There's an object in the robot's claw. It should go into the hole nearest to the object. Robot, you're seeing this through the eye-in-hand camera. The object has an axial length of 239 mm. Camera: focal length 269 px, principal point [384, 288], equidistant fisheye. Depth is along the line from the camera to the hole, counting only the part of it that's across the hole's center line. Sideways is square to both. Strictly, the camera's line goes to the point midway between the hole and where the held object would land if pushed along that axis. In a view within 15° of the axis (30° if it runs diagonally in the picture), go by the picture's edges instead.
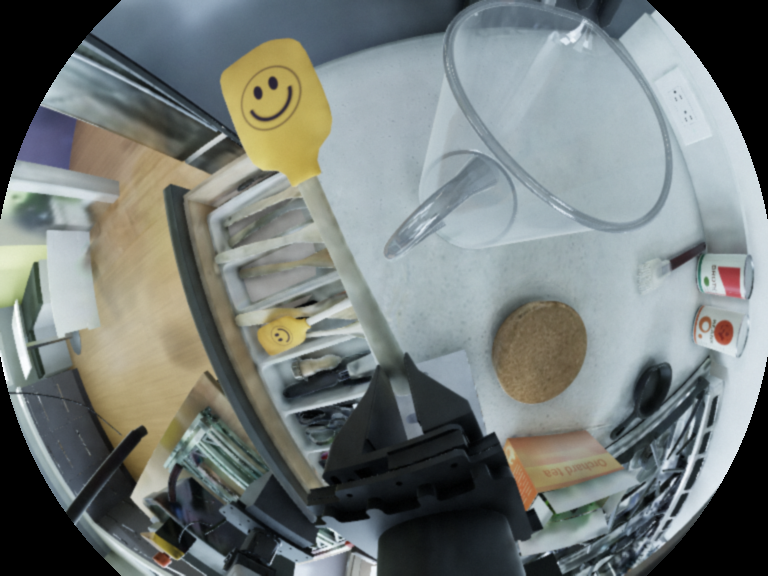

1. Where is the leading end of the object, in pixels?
[408, 392]
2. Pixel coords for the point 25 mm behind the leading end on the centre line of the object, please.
[395, 367]
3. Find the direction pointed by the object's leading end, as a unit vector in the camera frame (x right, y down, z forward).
[0.38, 0.86, 0.34]
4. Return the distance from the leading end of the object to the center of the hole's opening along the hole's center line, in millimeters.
33.5
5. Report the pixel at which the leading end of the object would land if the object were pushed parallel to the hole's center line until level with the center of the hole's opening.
[423, 416]
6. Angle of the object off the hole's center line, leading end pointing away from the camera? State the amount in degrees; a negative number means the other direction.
-6
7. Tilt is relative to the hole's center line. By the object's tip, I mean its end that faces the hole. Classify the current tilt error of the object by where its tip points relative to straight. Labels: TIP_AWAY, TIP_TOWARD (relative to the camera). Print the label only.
TIP_TOWARD
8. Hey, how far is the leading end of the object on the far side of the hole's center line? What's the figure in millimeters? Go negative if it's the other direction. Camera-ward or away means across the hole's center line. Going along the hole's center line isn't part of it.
-1.2
